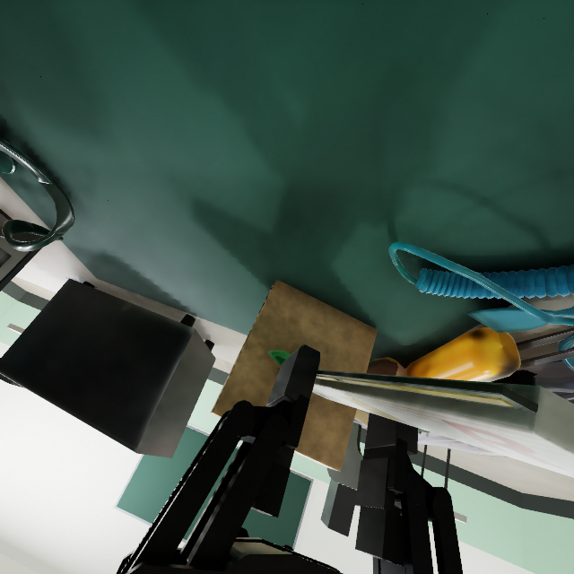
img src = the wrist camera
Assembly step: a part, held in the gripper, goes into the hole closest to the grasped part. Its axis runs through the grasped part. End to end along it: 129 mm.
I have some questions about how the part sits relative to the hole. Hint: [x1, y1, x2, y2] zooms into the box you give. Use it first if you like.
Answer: [270, 230, 470, 430]
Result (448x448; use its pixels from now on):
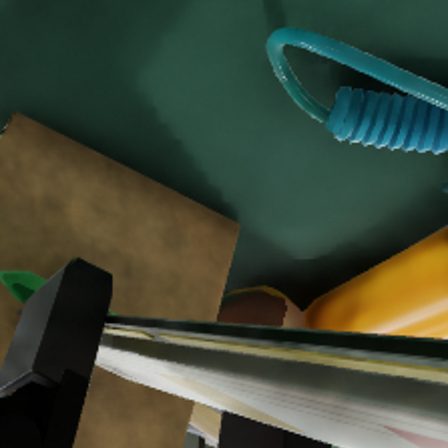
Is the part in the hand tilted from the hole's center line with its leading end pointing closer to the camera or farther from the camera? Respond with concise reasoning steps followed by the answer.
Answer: Leading end at (75, 339)
50 mm back along its center line: (162, 357)
If it were straight, that would be at (169, 302)
The difference has a component of 28.3 px closer to the camera
At about 5.39 px/mm, that's 28.3 / 5.39 = 5.3 mm
Its tail end leans asin(5.3 / 50) = 6° that way, so its leading end points farther from the camera
Answer: Farther
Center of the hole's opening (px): (62, 304)
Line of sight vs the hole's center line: 20°
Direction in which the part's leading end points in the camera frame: [-0.23, 0.23, 0.94]
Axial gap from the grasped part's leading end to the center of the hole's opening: 2.5 mm
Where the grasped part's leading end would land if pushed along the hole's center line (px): (72, 340)
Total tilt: 10°
